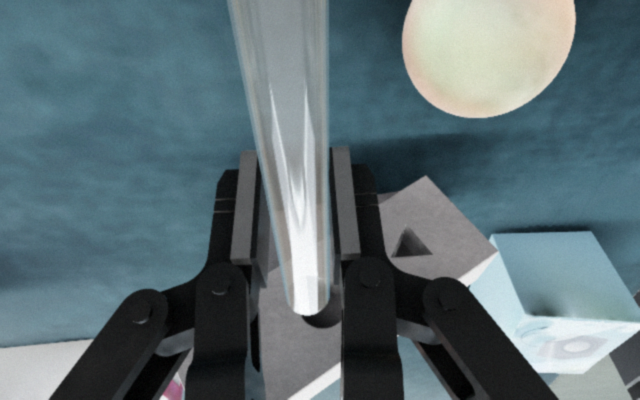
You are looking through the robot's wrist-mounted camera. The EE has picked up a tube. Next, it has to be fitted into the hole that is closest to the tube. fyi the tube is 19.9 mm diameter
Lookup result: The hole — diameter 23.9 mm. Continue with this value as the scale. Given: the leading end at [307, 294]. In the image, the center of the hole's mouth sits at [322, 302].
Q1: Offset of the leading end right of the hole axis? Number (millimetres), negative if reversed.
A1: -5.8
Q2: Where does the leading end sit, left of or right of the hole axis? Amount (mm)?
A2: 5.8 mm left
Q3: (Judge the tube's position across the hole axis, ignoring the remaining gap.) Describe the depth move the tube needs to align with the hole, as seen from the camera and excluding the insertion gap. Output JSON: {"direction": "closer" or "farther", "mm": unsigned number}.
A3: {"direction": "closer", "mm": 3.0}
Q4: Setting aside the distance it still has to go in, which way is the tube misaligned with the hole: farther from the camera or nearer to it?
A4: Farther
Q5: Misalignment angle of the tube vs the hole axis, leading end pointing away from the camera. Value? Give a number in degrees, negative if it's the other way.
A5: -7
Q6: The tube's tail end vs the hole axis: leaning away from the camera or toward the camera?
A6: Away
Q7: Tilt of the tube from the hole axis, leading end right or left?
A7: Left
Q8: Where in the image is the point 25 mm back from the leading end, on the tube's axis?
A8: [305, 267]
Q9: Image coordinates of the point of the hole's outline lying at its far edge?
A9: [316, 278]
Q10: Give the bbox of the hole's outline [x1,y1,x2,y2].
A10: [297, 277, 348, 328]
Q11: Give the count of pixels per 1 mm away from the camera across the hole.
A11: 2.1
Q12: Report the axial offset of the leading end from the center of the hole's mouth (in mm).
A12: 7.8
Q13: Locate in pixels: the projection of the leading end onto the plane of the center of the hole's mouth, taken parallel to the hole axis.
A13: [309, 299]
